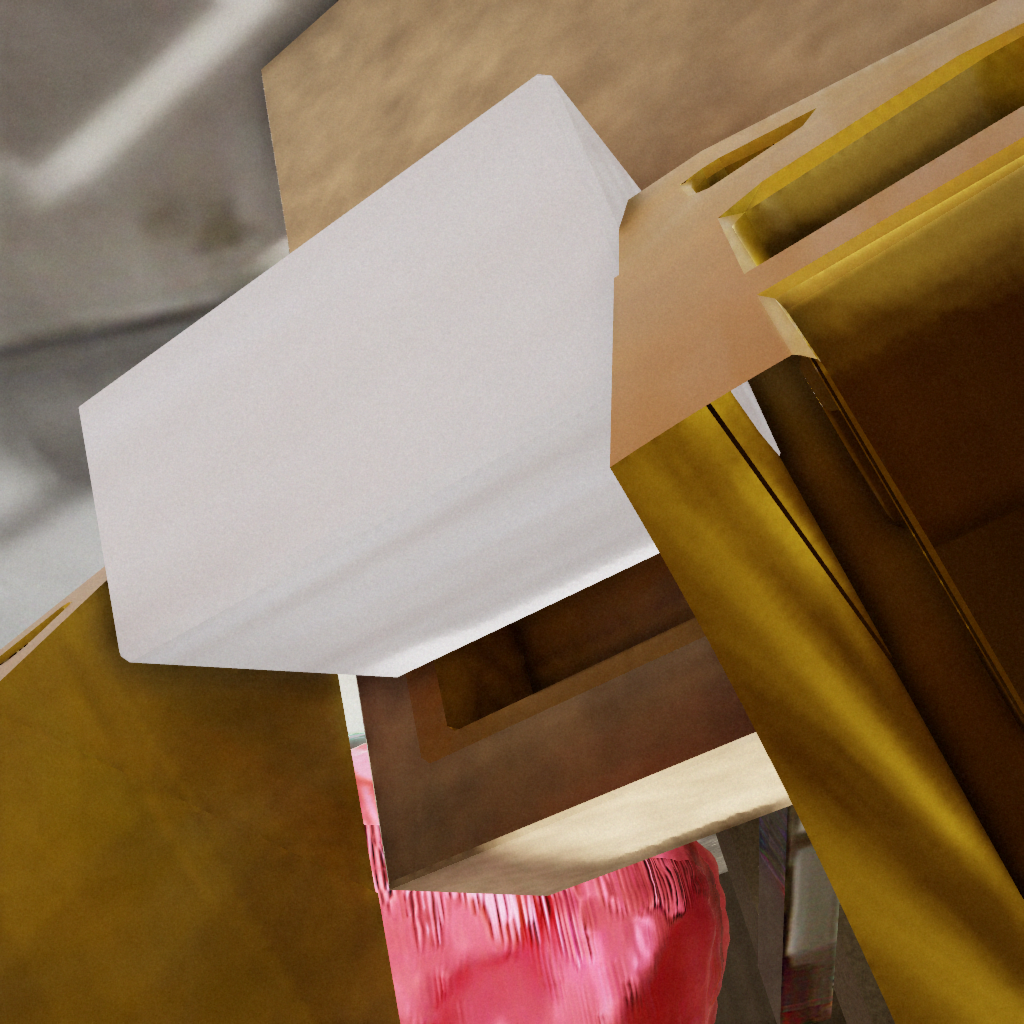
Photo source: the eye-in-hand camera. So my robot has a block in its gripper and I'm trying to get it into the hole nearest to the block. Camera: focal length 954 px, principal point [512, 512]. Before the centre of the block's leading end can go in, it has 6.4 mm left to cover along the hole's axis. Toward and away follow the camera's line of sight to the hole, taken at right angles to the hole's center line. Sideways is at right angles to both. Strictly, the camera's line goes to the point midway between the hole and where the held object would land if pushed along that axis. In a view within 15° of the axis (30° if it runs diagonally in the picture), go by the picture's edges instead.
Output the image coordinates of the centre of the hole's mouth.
[608, 530]

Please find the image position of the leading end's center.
[545, 487]

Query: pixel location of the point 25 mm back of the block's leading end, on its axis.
[337, 394]

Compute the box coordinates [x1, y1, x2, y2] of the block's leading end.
[343, 276, 809, 680]

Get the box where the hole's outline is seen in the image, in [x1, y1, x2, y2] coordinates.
[407, 315, 886, 733]

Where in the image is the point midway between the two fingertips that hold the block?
[460, 445]

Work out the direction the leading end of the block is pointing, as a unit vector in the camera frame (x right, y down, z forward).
[0.48, 0.18, 0.86]

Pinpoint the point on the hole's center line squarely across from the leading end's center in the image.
[568, 503]

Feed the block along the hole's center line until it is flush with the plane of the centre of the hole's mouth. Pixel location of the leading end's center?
[586, 515]

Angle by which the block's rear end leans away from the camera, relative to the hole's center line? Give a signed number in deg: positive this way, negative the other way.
-9.4

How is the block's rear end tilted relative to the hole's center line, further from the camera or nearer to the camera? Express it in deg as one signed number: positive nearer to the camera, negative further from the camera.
9.4

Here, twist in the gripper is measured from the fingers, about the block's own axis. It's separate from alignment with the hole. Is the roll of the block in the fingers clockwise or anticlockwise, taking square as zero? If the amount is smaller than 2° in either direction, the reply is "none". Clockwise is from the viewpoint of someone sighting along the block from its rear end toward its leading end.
none

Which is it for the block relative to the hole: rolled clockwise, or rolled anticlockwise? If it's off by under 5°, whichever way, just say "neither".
neither

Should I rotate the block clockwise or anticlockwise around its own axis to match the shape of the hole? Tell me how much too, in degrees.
Anticlockwise, 1.3°

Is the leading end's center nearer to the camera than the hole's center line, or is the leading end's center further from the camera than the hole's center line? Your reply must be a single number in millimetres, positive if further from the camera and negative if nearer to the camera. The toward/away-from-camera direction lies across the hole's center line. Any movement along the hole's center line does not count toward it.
2.7

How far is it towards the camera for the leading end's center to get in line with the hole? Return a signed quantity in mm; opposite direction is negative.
2.7

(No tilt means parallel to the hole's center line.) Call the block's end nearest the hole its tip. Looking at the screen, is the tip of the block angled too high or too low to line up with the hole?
Too high
